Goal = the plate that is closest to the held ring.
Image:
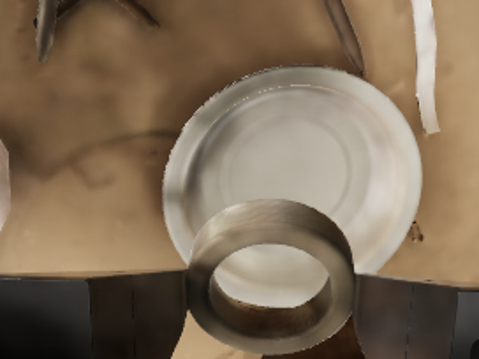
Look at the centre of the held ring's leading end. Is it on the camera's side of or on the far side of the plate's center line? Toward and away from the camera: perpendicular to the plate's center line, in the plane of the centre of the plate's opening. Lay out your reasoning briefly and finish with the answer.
Leading end at [271, 265], plate at [297, 198]
Gap along the axis ≈ 55.9 mm
Pushed straight in, it lands at [249, 191]
Its miss has a component of 24.0 px towards the camera
Scale that way ≈ 2.29 px/mm
Offset = 24.0 / 2.29 = 10.5 mm
Final answer: Camera's side
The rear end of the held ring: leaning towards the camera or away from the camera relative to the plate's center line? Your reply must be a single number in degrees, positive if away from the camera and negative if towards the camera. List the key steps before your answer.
Leading end at [271, 265]
10 mm back along its center line: [271, 287]
If it were straight, that would be at [276, 283]
The difference has a component of 2.0 px away from the camera
At about 2.88 px/mm, that's 2.0 / 2.88 = 0.7 mm
Its rear end leans asin(0.7 / 10) = 4° that way, so its leading end points towards the camera
Final answer: 4
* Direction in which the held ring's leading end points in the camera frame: [-0.02, -0.55, 0.83]
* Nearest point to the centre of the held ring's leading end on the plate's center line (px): [332, 272]
